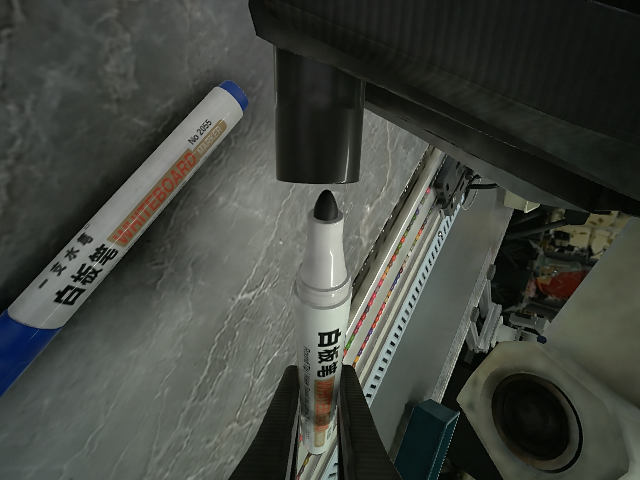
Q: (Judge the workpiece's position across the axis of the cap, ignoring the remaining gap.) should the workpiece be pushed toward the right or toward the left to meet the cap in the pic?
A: toward the left
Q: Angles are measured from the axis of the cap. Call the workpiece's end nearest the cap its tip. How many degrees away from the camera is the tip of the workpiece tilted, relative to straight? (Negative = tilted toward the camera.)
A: -17°
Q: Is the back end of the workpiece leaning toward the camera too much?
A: No
